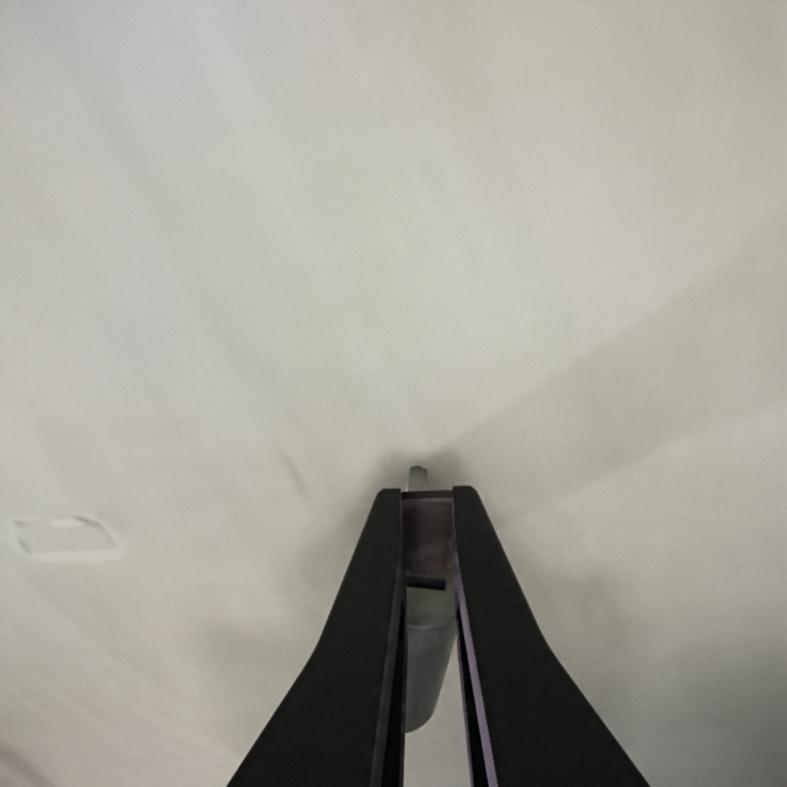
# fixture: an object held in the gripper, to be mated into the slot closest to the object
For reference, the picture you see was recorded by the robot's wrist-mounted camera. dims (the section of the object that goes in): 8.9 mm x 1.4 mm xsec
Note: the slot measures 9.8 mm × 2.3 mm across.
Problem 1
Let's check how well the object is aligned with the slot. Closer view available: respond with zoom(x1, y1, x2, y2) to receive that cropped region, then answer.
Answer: zoom(350, 450, 510, 610)
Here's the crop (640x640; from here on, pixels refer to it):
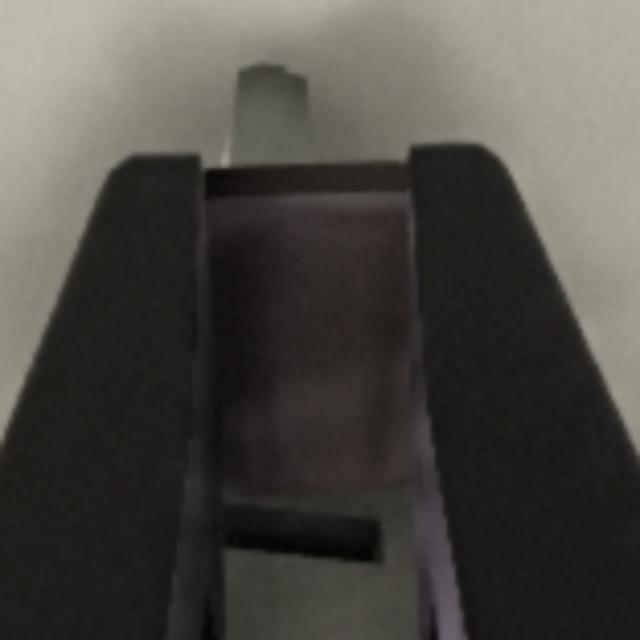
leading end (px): (321, 480)
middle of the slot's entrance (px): (267, 529)
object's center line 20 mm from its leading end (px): (298, 182)
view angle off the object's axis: 32°
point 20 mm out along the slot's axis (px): (340, 197)
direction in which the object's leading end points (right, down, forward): [0.08, 0.71, 0.70]
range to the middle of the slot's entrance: 12.9 cm
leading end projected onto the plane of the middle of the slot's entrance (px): (308, 536)
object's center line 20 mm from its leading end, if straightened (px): (401, 135)
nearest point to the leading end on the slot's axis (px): (279, 473)
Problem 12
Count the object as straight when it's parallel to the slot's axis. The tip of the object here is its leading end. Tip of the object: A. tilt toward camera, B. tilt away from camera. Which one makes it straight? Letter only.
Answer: A
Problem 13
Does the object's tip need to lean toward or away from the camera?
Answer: It needs to lean toward the camera.
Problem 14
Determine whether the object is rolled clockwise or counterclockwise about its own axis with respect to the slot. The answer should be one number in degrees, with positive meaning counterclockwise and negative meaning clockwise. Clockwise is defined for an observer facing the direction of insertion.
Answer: 1
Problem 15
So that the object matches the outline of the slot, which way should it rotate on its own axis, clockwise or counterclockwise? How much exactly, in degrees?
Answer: clockwise, 1°
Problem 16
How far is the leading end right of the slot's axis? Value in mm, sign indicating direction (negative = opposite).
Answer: 2
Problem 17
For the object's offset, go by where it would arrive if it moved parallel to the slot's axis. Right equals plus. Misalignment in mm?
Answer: 2 mm
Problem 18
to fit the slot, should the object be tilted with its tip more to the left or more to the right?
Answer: left
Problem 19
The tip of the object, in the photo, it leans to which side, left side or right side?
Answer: right
